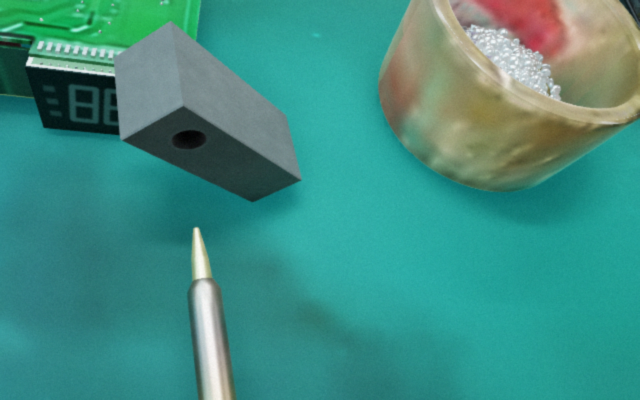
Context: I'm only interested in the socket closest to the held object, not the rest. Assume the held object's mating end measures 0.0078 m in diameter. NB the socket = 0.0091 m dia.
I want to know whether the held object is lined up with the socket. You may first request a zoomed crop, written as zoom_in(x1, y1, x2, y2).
zoom_in(40, 80, 300, 340)
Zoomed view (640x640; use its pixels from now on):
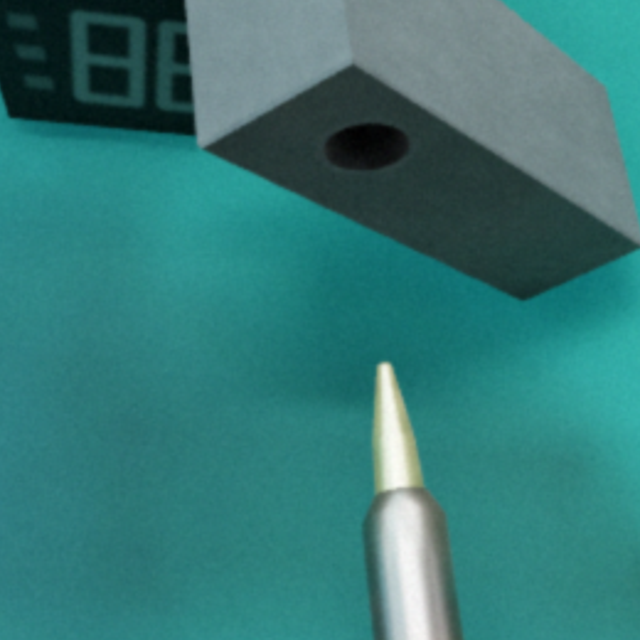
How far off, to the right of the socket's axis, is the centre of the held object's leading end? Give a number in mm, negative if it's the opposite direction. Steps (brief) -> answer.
Leading end at (383, 362), socket at (367, 147)
Gap along the axis ≈ 26.4 mm
Pushed straight in, it lands at (351, 138)
Its miss has a component of 13.9 px left
Scale that way ≈ 9.57 px/mm
Offset = 13.9 / 9.57 = 1.5 mm
So: -1.5
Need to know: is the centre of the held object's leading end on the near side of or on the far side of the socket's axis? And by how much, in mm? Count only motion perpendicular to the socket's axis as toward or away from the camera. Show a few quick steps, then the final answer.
Leading end at (383, 362), socket at (367, 147)
Gap along the axis ≈ 26.4 mm
Pushed straight in, it lands at (351, 138)
Its miss has a component of 11.3 px to the near side
Scale that way ≈ 5.15 px/mm
Offset = 11.3 / 5.15 = 2.2 mm
So: near side, 2.2 mm
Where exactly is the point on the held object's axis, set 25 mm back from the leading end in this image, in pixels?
(415, 614)
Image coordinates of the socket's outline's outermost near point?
(364, 124)
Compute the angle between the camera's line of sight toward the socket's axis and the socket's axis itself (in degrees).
57°
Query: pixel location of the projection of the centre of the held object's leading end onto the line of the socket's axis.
(400, 369)
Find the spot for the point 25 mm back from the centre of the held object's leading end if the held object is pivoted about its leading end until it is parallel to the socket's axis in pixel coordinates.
(419, 614)
